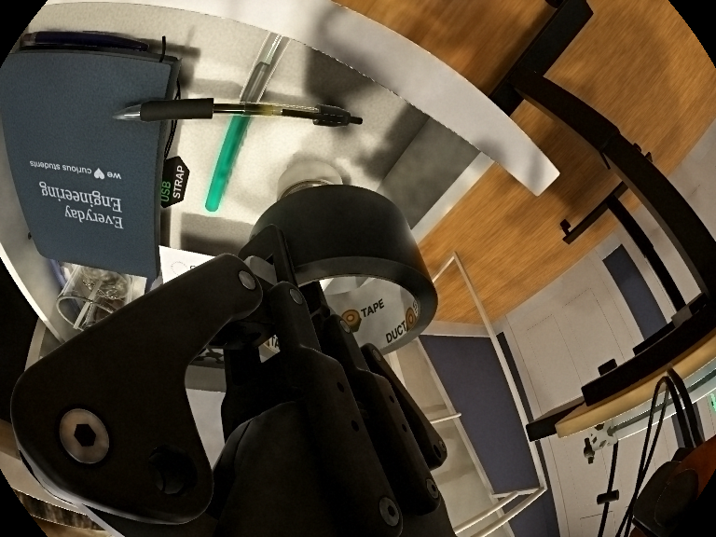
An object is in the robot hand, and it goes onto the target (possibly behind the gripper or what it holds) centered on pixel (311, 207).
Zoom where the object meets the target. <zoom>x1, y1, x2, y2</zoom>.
<zoom>160, 60, 450, 350</zoom>
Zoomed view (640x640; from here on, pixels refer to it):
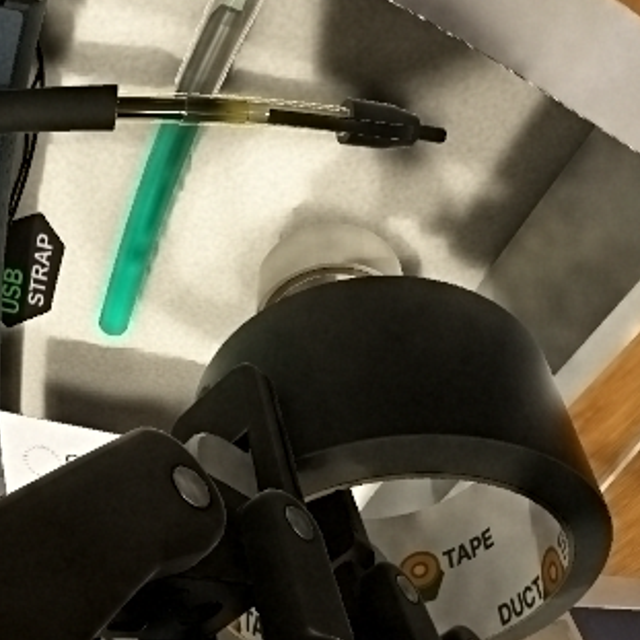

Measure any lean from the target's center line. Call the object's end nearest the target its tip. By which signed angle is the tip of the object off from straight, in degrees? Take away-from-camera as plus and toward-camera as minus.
+4°

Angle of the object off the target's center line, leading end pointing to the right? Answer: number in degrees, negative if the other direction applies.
1

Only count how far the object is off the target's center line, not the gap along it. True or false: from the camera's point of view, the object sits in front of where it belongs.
False

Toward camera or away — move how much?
2.3 mm toward the camera.

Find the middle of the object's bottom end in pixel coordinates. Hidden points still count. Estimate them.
[375, 430]

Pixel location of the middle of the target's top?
[332, 327]

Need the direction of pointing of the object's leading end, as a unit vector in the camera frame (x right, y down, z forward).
[-0.15, -0.75, 0.64]

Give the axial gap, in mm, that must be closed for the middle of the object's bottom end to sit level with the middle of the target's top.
40.7 mm

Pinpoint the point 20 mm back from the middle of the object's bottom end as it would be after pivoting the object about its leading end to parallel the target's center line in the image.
[384, 493]

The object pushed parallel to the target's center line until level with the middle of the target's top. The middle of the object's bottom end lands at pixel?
[362, 329]

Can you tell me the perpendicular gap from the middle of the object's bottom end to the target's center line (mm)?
9.2
